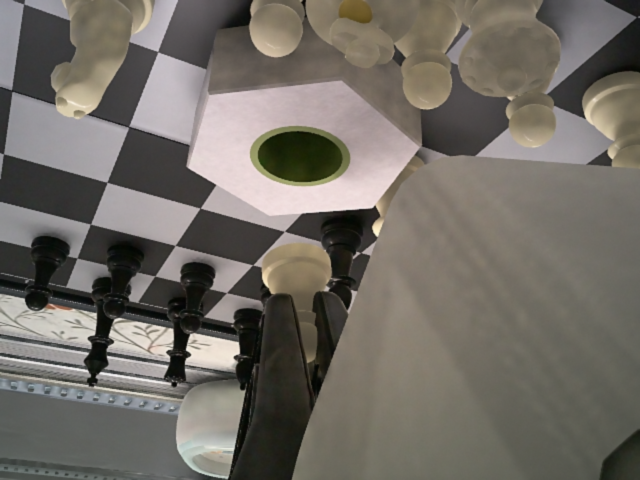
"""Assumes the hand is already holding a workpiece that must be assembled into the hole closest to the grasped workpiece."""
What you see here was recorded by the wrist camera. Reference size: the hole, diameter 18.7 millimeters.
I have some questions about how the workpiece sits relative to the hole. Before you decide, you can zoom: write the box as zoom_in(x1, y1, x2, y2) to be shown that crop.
zoom_in(130, 60, 480, 410)
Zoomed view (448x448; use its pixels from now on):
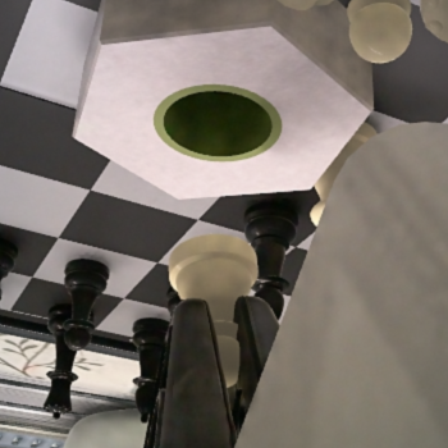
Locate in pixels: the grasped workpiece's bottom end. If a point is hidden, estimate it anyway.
[212, 259]
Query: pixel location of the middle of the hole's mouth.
[217, 125]
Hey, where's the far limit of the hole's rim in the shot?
[215, 156]
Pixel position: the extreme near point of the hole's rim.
[219, 91]
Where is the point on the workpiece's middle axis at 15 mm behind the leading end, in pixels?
[217, 335]
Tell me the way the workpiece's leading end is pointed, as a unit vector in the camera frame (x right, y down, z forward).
[-0.08, -0.80, 0.60]
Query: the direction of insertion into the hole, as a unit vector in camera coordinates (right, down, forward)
[0.04, -0.87, 0.49]
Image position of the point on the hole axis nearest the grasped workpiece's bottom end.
[211, 228]
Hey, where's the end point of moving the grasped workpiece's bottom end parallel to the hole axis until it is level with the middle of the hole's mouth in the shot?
[218, 160]
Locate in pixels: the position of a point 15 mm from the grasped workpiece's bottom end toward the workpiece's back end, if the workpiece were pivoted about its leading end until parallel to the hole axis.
[207, 340]
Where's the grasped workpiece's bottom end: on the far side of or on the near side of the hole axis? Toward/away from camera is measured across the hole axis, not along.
Far side
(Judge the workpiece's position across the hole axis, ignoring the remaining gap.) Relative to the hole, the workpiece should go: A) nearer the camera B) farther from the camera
A
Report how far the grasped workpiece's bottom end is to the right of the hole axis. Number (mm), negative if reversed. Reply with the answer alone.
0.5
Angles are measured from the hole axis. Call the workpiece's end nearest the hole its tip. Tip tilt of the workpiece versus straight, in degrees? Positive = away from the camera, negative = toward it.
+8°
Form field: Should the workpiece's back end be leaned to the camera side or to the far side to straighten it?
The back end should be leaned 8° to the far side.
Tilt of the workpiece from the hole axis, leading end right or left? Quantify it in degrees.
Left, 6°
